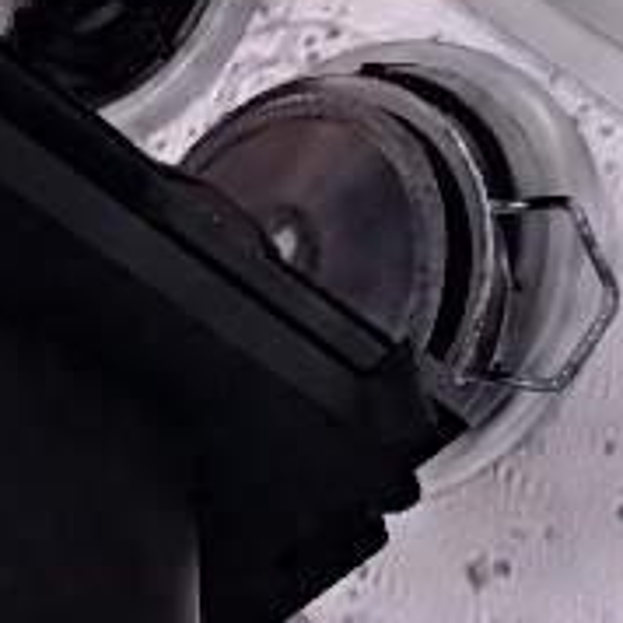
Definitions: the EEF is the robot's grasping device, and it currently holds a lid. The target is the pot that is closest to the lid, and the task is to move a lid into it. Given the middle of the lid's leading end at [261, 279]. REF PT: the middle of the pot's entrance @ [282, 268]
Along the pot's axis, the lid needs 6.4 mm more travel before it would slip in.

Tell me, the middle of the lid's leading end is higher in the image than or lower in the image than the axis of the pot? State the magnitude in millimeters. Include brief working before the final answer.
Leading end at [261, 279], pot at [282, 268]
Gap along the axis ≈ 6.4 mm
Pushed straight in, it lands at [276, 287]
Its miss has a component of 19.7 px down in the image
Scale that way ≈ 4.29 px/mm
Offset = 19.7 / 4.29 = 4.6 mm
Answer: lower, 4.6 mm
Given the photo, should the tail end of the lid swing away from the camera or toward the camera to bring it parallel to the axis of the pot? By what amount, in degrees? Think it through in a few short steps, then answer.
Leading end at [261, 279]
10 mm back along its center line: [233, 266]
If it were straight, that would be at [235, 267]
The difference has a component of 3.0 px away from the camera
At about 3.43 px/mm, that's 3.0 / 3.43 = 0.9 mm
Its tail end leans asin(0.9 / 10) = 5° that way, so its leading end points toward the camera
Answer: toward, 5 degrees
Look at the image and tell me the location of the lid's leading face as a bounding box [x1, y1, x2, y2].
[117, 94, 446, 496]
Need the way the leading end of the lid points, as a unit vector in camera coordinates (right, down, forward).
[0.62, 0.38, 0.69]
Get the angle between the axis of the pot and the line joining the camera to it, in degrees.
38 degrees
